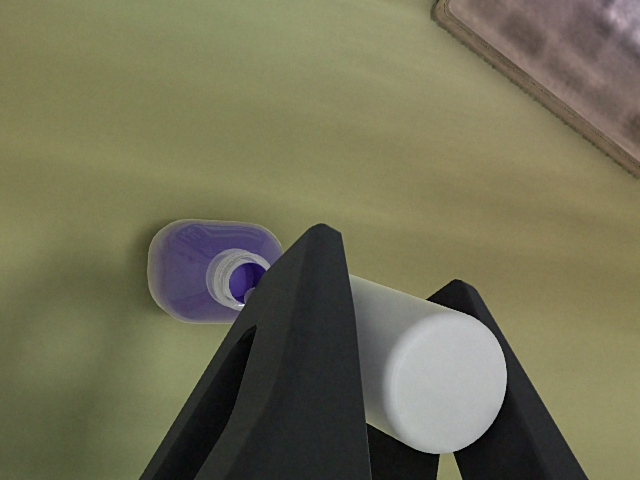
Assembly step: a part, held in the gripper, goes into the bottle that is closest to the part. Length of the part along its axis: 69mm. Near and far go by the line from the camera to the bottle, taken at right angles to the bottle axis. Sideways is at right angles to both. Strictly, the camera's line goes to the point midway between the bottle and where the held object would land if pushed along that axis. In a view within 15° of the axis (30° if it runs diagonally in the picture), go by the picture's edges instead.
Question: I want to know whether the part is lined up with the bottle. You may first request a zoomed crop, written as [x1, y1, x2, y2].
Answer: [150, 190, 320, 360]
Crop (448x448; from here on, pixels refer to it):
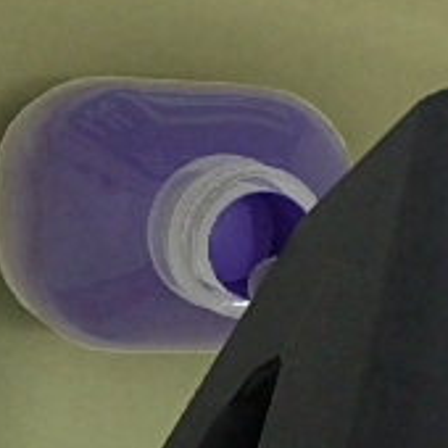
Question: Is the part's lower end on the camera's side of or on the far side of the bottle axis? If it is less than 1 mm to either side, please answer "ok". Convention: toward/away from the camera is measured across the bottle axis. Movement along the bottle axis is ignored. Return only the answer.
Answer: Camera's side
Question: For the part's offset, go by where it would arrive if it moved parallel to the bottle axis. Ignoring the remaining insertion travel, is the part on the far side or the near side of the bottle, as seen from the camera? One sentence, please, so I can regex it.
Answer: It is on the near side.
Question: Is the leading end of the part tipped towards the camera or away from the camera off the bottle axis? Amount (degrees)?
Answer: Hard to tell from this view: somewhere between 28° towards and 16° away. A closer look or another angle would help.
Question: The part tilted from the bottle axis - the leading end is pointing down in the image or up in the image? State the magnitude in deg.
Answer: Hard to tell from this view: probably between 6° up and 38° down. I'd look again from closer, or from another side.
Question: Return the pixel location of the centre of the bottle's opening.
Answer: (263, 246)
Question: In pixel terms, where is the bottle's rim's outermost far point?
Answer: (311, 266)
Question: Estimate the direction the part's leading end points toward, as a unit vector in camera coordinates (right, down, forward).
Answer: [-0.36, -0.05, 0.93]
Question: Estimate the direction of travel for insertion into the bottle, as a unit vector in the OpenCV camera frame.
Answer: [-0.36, -0.05, 0.93]
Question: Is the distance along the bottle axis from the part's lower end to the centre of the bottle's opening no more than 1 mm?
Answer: No
